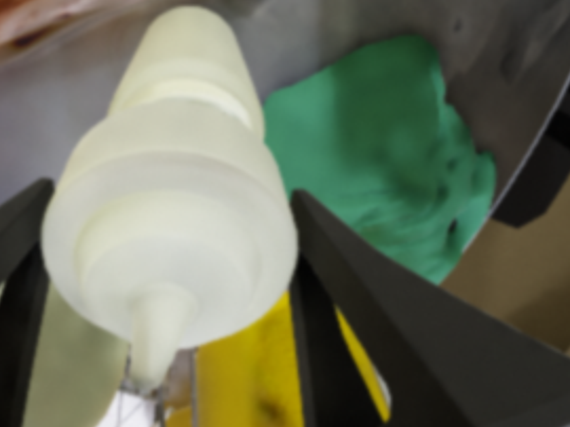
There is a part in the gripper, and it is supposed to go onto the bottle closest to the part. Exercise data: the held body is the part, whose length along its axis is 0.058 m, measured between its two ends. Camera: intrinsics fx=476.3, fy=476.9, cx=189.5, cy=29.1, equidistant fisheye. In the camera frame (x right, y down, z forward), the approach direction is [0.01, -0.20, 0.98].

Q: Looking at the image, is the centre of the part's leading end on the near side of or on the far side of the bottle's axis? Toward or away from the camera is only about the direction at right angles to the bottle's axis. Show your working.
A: Leading end at (172, 203), bottle at (183, 170)
Gap along the axis ≈ 31.7 mm
Pushed straight on, it lands at (177, 148)
Its miss has a component of 21.4 px to the near side
Scale that way ≈ 2.87 px/mm
Offset = 21.4 / 2.87 = 7.5 mm
Answer: near side

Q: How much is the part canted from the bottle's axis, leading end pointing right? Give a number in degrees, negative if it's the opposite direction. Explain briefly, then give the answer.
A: Leading end at (172, 203)
50 mm back along its center line: (160, 364)
If it were straight, that would be at (158, 363)
The difference has a component of 2.5 px right
At about 6.4 px/mm, that's 2.5 / 6.4 = 0.4 mm
Its back end leans asin(0.4 / 50) = 0° that way
Answer: 0
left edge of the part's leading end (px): (63, 193)
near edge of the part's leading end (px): (178, 100)
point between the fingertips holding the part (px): (171, 206)
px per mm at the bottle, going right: 3.2
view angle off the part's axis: 33°
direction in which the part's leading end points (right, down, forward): [0.00, -0.20, 0.98]
